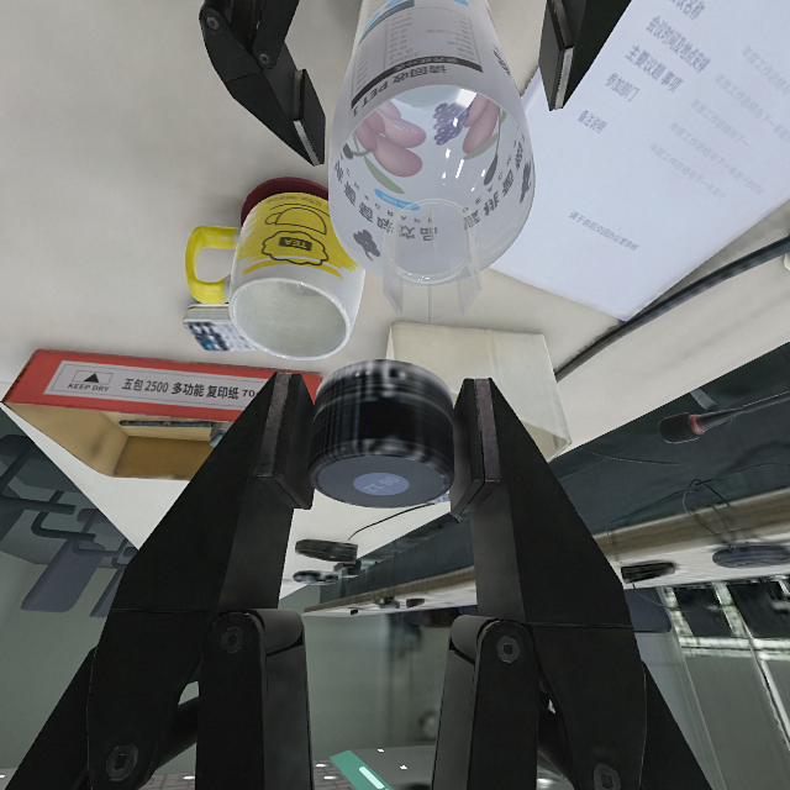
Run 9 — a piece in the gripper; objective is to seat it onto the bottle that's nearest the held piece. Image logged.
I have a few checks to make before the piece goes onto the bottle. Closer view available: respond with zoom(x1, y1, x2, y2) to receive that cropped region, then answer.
zoom(230, 150, 580, 500)
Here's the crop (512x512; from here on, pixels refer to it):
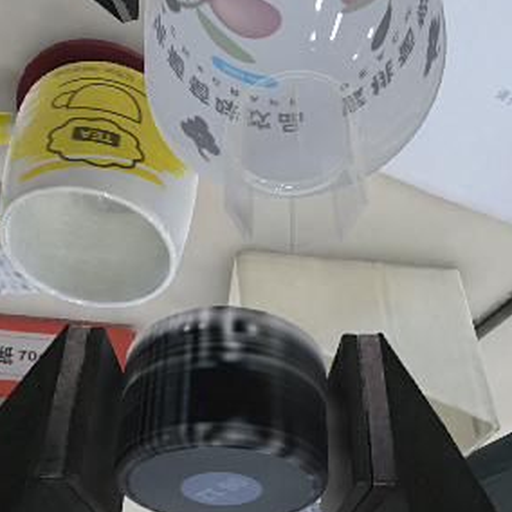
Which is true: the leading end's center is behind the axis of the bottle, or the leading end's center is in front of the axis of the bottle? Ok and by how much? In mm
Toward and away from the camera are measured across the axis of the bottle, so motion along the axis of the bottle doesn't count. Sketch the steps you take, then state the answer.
Leading end at [225, 370], bottle at [295, 205]
Gap along the axis ≈ 32.0 mm
Pushed straight on, it lands at [231, 224]
Its miss has a component of 18.6 px away from the viewer
Scale that way ≈ 3.97 px/mm
Offset = 18.6 / 3.97 = 4.7 mm
Final answer: 4.7 mm behind
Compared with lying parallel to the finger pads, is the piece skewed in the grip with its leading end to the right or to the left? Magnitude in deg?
0°
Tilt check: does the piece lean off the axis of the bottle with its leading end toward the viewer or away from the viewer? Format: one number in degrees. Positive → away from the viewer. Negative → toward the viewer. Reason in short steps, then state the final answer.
Leading end at [225, 370]
20 mm back along its center line: [220, 487]
If it were straight, that would be at [221, 492]
The difference has a component of 3.9 px toward the viewer
At about 2.36 px/mm, that's 3.9 / 2.36 = 1.7 mm
Its tail end leans asin(1.7 / 20) = 5° that way, so its leading end points away from the viewer
Final answer: +5
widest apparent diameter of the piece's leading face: 199 px
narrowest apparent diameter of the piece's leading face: 116 px
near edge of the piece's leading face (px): [219, 303]
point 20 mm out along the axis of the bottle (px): [299, 292]
